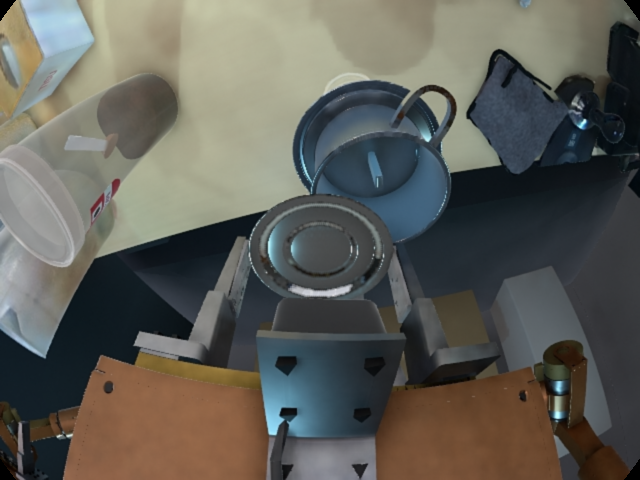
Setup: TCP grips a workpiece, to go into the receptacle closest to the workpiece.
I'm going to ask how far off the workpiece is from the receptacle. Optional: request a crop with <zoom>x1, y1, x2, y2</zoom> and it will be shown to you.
<zoom>160, 60, 490, 390</zoom>
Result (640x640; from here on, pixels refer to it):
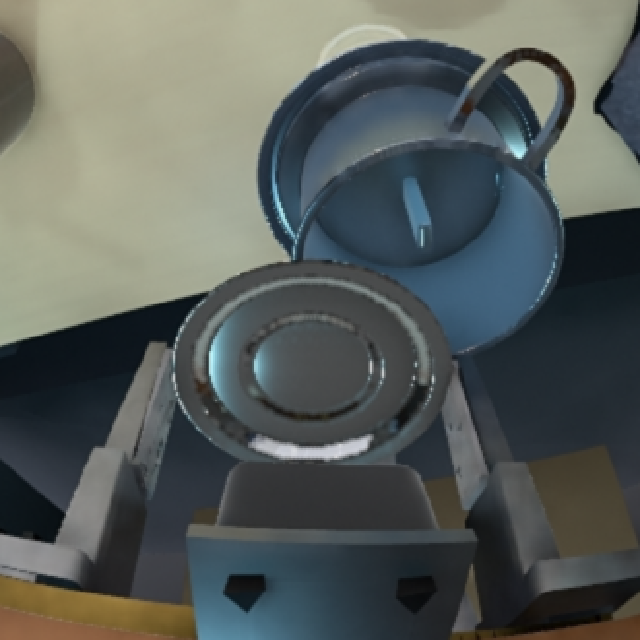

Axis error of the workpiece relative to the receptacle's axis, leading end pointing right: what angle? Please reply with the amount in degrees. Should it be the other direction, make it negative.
-1

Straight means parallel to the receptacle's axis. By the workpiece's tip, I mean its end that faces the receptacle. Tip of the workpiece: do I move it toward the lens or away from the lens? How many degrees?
Toward the lens, 8°

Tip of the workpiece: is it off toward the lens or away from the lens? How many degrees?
Away from the lens, 8°

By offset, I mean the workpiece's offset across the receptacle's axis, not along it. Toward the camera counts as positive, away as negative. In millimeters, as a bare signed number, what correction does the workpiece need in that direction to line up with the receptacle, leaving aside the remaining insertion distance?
23.2

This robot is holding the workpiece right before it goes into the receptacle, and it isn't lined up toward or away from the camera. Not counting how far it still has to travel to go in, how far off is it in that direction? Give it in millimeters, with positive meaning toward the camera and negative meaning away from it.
-23.2 mm

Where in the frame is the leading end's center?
(311, 368)

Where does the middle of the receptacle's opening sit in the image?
(432, 269)

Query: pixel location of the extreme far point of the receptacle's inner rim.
(432, 358)

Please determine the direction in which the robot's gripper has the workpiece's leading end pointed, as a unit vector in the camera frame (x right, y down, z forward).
[0.01, -0.61, 0.79]

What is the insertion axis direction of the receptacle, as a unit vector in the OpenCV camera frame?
[0.01, -0.71, 0.70]

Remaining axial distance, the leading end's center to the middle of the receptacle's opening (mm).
7.2 mm

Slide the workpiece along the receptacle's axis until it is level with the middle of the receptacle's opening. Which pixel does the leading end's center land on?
(311, 349)
